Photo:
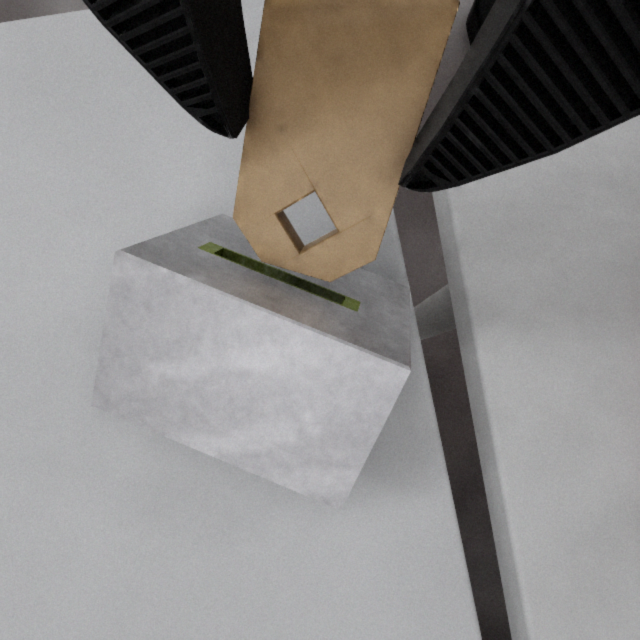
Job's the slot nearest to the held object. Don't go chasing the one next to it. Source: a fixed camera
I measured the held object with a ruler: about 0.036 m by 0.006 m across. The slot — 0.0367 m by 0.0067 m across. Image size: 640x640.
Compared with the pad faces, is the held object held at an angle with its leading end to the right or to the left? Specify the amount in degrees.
0 degrees

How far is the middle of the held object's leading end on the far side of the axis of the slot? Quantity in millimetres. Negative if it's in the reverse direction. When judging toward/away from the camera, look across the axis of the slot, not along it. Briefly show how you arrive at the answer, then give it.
Leading end at (298, 268), slot at (280, 275)
Gap along the axis ≈ 5.2 mm
Pushed straight in, it lands at (291, 286)
Its miss has a component of 6.7 px nearer to the camera
Scale that way ≈ 1.3 px/mm
Offset = 6.7 / 1.3 = 5.2 mm
Final answer: -5.2

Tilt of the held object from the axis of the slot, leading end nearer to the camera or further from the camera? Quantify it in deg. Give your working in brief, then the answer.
If it were straight, the held object would be seen about 72° from end-on
It's seen about 67° from end-on
Its rear end leans 72 - 67 = 5° nearer to the camera, so its leading end points further from the camera
Final answer: Further, 5 degrees

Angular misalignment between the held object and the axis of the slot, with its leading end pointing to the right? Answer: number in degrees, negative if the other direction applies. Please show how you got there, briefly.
Leading end at (298, 268)
50 mm back along its center line: (351, 44)
If it were straight, that would be at (370, 53)
The difference has a component of 21.7 px to the left
At about 4.9 px/mm, that's 21.7 / 4.9 = 4.4 mm
Its rear end leans asin(4.4 / 50) = 5° that way, so its leading end points to the right
Final answer: 5

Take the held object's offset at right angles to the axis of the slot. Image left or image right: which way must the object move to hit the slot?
Image left

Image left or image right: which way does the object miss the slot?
Image right

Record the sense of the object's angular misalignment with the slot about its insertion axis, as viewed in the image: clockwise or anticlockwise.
anticlockwise

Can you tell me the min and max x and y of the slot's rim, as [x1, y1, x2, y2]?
[213, 248, 345, 304]

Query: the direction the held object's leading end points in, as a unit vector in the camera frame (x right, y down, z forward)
[-0.24, 0.84, 0.49]

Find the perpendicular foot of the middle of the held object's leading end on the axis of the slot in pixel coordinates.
(286, 257)

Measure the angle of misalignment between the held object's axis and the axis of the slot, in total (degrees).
7 degrees
